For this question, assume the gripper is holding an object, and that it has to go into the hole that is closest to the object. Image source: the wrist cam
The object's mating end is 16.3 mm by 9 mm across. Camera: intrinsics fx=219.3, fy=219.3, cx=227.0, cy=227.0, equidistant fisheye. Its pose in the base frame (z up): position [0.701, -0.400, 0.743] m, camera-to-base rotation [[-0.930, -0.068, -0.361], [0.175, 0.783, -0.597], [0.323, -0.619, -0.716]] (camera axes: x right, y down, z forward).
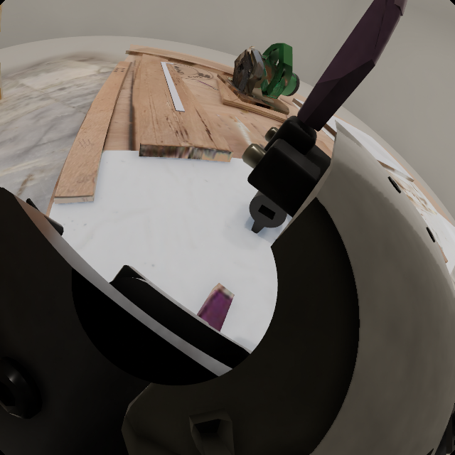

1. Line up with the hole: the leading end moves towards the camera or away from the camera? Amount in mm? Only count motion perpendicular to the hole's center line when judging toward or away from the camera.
towards, 3.1 mm
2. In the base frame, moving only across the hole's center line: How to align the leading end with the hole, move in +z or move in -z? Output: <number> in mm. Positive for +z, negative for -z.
3.1
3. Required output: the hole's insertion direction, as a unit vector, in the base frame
[-0.60, -0.80, 0.00]
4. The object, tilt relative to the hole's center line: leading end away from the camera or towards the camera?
away
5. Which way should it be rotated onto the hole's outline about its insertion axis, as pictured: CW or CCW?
CCW
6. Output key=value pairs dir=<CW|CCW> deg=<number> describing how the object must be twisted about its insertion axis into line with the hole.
dir=CCW deg=8
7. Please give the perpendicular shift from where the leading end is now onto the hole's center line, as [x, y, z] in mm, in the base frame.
[0.0, 0.0, 3.1]
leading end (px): (223, 291)
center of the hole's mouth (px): (267, 212)
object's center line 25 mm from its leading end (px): (210, 317)
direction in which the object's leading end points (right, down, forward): [0.32, -0.46, 0.83]
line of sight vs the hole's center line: 37°
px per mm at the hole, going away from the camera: 0.8
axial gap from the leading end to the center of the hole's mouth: 98.8 mm
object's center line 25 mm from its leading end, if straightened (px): (207, 320)
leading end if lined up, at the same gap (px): (225, 289)
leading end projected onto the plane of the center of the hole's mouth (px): (265, 214)
